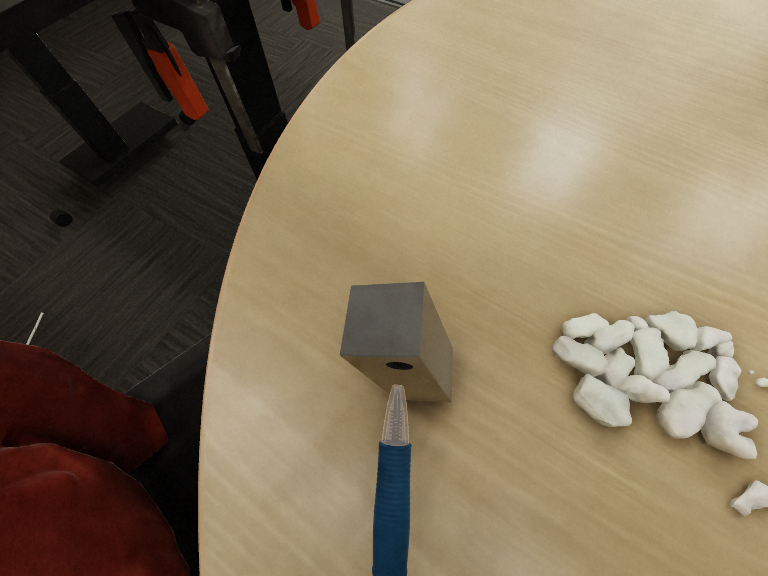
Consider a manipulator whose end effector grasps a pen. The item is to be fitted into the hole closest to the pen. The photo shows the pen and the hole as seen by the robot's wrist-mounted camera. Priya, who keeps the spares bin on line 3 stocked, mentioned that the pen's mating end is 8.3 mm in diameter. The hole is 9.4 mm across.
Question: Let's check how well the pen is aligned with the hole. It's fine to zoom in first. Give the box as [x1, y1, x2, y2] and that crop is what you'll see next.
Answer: [300, 290, 480, 470]
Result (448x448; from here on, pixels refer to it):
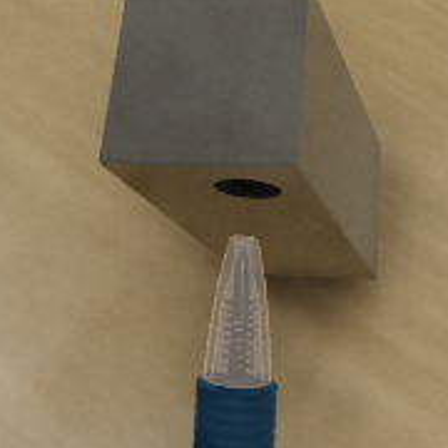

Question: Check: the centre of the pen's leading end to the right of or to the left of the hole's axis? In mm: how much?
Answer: 0.0 mm

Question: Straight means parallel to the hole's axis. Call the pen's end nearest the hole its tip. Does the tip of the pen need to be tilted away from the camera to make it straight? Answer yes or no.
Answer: yes

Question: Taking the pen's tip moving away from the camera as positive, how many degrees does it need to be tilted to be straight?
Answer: 19°

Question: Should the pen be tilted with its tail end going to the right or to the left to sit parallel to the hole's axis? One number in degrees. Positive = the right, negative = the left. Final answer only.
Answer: -3

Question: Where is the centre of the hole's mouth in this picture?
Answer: (247, 189)

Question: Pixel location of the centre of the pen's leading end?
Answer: (243, 237)

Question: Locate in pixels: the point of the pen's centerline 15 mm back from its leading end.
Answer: (239, 353)

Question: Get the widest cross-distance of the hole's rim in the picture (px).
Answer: 68

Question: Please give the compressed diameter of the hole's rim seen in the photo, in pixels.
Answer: 18

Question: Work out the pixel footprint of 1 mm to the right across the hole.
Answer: 7.3

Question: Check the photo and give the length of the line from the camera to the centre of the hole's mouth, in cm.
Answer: 12.9 cm

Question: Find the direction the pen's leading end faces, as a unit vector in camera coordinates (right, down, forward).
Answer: [0.04, -0.99, 0.15]

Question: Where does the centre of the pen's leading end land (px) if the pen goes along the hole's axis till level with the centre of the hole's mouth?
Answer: (247, 189)

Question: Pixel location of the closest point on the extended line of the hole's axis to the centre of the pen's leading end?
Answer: (243, 236)
